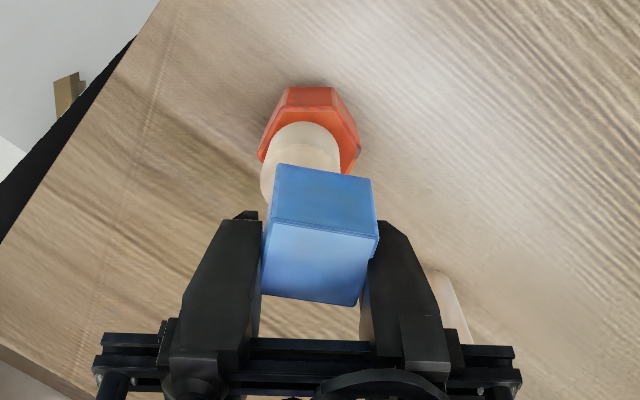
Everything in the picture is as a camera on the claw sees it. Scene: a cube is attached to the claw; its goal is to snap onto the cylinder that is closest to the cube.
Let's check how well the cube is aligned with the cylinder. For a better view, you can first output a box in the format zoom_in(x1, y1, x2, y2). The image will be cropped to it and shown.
zoom_in(210, 100, 410, 300)
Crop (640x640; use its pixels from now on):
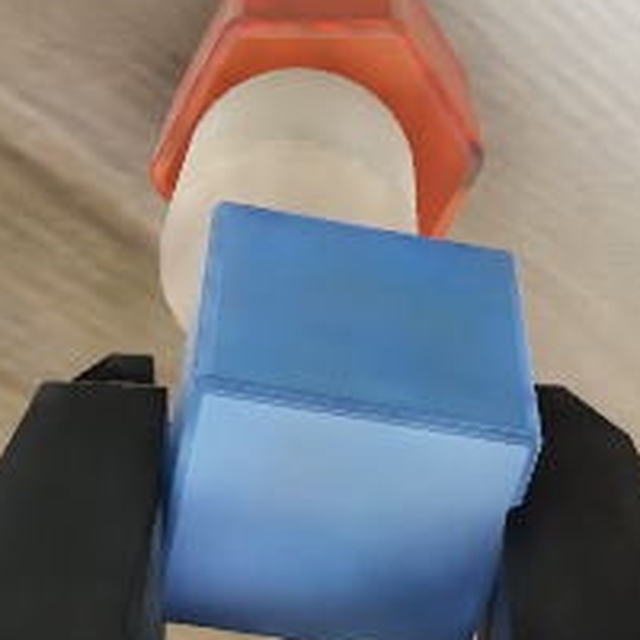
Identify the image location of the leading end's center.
[338, 338]
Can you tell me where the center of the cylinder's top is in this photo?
[289, 266]
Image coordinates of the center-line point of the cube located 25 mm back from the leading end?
[337, 506]
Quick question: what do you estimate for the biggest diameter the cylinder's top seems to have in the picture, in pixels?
260 px
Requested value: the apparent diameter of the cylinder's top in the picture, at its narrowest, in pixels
242 px
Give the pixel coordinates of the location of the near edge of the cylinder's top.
[295, 140]
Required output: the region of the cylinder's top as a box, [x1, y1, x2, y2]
[160, 141, 418, 383]
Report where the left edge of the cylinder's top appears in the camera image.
[157, 258]
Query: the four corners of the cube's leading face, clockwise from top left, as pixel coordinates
[213, 194], [519, 248], [450, 467], [170, 422]
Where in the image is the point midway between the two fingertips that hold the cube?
[328, 457]
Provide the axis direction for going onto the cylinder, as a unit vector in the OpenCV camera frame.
[0.00, -0.39, 0.92]
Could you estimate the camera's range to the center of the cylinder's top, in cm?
19.4 cm
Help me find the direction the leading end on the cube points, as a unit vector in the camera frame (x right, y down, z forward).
[0.00, -0.58, 0.81]
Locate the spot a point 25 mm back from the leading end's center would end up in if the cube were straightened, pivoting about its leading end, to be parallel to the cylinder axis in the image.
[336, 454]
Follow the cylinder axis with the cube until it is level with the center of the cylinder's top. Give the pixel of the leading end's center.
[340, 261]
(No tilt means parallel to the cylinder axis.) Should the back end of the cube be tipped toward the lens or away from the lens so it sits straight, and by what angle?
Toward the lens, 12°
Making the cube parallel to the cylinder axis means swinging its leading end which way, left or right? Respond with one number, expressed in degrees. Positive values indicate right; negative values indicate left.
1
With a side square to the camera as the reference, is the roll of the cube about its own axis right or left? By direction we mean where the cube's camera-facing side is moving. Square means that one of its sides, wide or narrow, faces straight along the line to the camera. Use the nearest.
right
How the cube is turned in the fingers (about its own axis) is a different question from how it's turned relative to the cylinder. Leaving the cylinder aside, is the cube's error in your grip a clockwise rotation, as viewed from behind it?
Yes
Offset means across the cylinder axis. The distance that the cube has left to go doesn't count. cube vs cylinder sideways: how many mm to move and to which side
5.6 mm, left
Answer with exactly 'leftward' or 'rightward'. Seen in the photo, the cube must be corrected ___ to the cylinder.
leftward
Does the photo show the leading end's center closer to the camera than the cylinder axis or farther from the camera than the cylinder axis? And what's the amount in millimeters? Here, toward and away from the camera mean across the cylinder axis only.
closer, 0.9 mm
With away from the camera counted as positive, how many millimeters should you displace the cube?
0.9 mm
